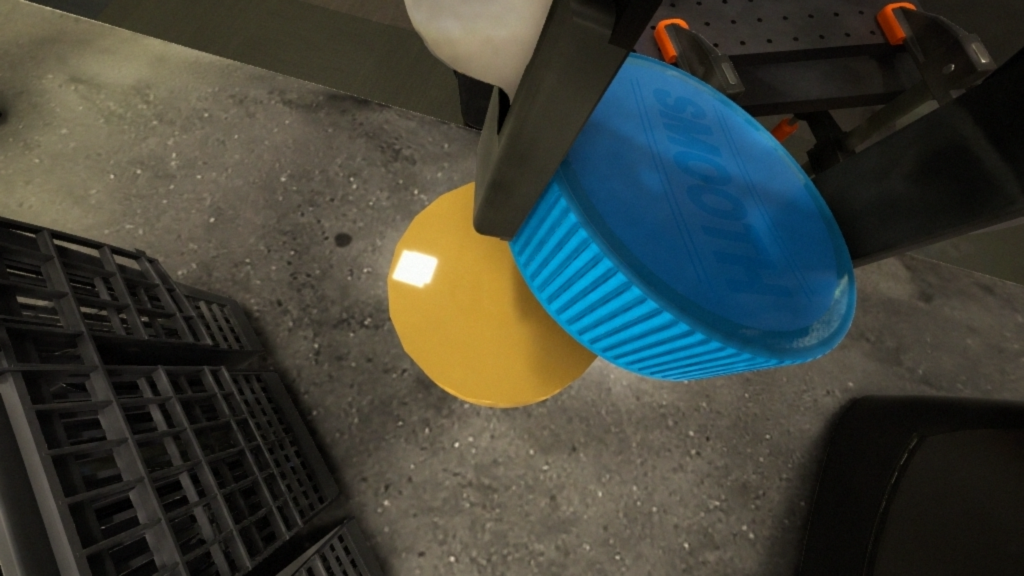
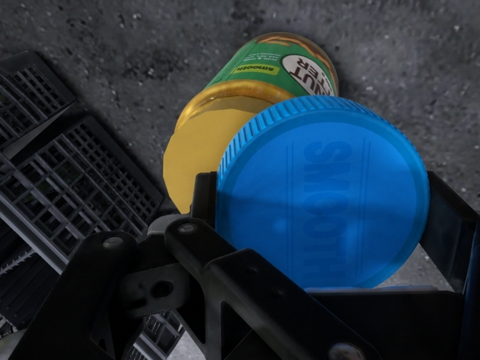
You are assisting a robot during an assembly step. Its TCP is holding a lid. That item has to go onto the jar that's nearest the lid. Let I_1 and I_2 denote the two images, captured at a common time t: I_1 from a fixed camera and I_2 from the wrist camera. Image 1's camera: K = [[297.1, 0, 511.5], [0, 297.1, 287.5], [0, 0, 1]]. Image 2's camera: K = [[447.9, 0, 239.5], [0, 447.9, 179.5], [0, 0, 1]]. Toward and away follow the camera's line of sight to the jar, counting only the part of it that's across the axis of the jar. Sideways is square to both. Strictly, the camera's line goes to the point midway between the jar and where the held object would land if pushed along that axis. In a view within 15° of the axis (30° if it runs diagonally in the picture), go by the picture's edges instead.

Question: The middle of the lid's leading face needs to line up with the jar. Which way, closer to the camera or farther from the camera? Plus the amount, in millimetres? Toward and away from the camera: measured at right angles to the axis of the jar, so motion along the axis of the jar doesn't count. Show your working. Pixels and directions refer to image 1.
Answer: Image 1: leading end at (638, 233), jar at (505, 279)
Image 2: leading end at (311, 190), jar at (236, 182)
Let g be the gap along the axis, d the offset away from image 1's camera, and s the offset to the right in image 1
s ≈ 23.4 mm
In image 1 it looks 13.9 mm out along the axis: 0.29 g + 0.84 d - 0.46 s = 13.9
In image 2 it looks -9.5 mm out along the axis: 0.56 g - 0.82 d + 0.12 s = -9.5
Solving: g = 14.0 mm, d = 24.5 mm
Answer: 24.5 mm closer
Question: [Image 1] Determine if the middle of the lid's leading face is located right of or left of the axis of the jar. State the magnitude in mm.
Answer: 23.4 mm right
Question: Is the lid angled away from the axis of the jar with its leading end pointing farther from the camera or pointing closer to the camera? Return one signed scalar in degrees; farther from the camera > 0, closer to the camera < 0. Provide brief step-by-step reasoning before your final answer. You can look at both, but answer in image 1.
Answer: Leading end at (638, 233)
20 mm back along its center line: (708, 174)
If it were straight, that would be at (686, 186)
The difference has a component of 24.4 px farther from the camera
At about 4.33 px/mm, that's 24.4 / 4.33 = 5.6 mm
Its back end leans asin(5.6 / 20) = 16° that way, so its leading end points closer to the camera
Answer: -16
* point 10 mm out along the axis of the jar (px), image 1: (506, 268)
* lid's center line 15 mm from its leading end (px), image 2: (319, 207)
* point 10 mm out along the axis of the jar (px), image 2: (230, 195)
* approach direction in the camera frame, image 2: [0.24, -0.50, 0.83]
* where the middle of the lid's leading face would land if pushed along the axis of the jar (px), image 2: (315, 172)
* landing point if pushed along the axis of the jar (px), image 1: (616, 253)
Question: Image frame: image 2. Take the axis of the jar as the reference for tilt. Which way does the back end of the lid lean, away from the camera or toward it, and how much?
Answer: Toward the camera, 14 degrees.
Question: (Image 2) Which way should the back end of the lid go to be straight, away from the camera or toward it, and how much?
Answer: Away from the camera, 14 degrees.
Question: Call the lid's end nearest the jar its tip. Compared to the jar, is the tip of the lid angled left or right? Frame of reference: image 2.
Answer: Left.
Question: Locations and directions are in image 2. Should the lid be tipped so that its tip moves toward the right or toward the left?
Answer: Its tip should move toward the right.
